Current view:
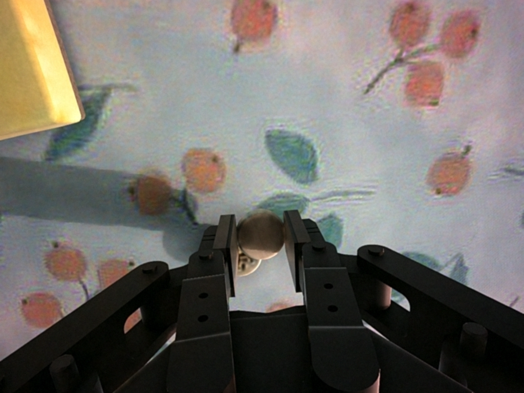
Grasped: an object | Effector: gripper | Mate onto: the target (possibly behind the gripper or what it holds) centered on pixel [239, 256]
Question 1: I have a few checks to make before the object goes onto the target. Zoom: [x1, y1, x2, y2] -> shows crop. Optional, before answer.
[160, 140, 350, 330]
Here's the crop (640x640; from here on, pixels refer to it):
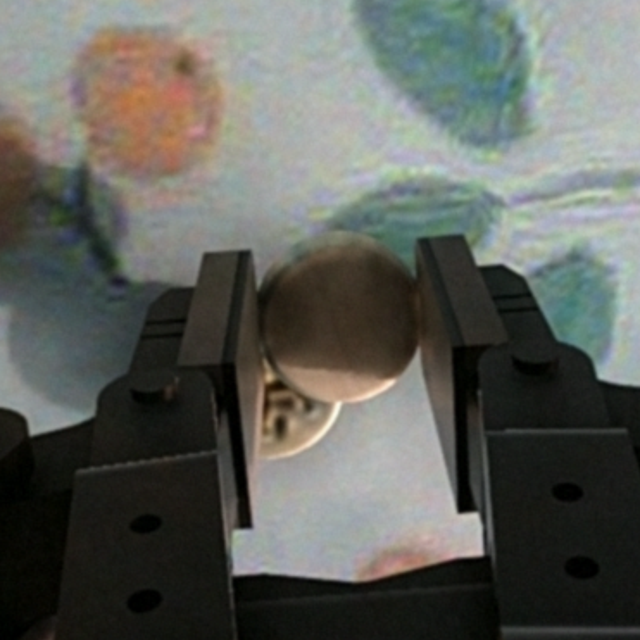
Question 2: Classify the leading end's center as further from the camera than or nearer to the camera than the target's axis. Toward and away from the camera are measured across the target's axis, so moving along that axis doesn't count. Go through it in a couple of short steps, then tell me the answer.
Leading end at (338, 306), target at (267, 392)
Gap along the axis ≈ 2.7 mm
Pushed straight on, it lands at (336, 300)
Its miss has a component of 81.3 px nearer to the camera
Scale that way ≈ 5.97 px/mm
Offset = 81.3 / 5.97 = 13.6 mm
Final answer: Nearer
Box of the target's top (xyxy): [191, 322, 343, 461]
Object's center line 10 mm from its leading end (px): (339, 325)
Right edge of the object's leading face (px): (416, 295)
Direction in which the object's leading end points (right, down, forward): [-0.02, -0.17, 0.98]
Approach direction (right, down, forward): [-0.09, -0.25, 0.96]
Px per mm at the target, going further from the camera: 5.9
